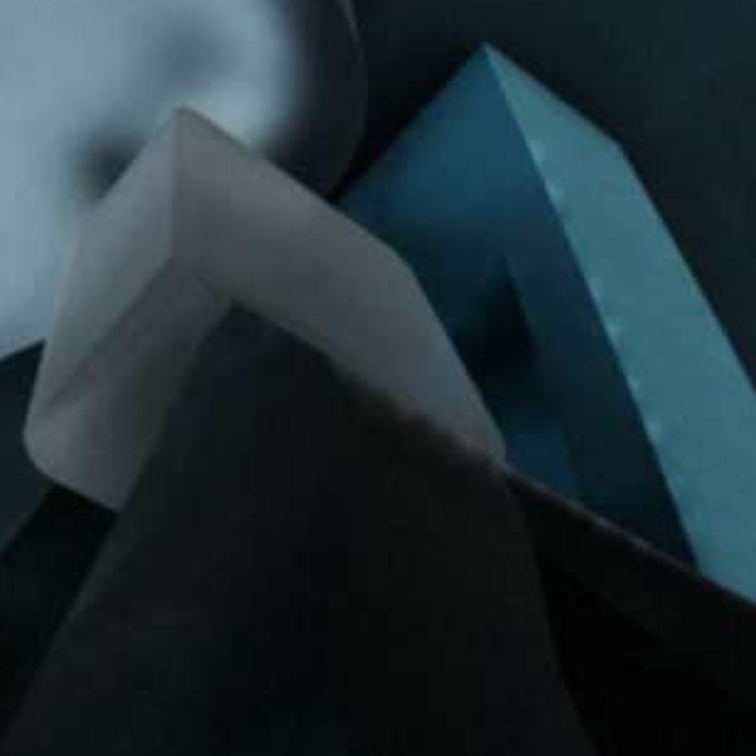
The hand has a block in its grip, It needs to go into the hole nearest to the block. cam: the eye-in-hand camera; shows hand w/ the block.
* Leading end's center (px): (386, 420)
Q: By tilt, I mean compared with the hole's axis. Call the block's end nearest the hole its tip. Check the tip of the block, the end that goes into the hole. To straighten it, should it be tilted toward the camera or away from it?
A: Toward the camera
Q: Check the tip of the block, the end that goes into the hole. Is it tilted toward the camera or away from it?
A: Away from it
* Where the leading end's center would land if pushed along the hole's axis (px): (444, 452)
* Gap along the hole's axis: 8.5 mm
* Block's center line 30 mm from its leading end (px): (154, 282)
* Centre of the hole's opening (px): (461, 443)
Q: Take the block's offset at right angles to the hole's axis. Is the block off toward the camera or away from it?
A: away
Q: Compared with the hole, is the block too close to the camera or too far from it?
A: Too far
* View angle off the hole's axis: 56°
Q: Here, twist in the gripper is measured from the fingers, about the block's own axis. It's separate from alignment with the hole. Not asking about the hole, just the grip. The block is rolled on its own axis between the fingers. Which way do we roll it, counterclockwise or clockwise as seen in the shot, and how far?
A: Clockwise, 9°
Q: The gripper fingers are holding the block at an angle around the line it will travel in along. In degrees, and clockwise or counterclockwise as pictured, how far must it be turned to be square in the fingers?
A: 9 degrees, clockwise
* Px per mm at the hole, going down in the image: 9.4
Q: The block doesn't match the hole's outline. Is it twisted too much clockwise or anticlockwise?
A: anticlockwise
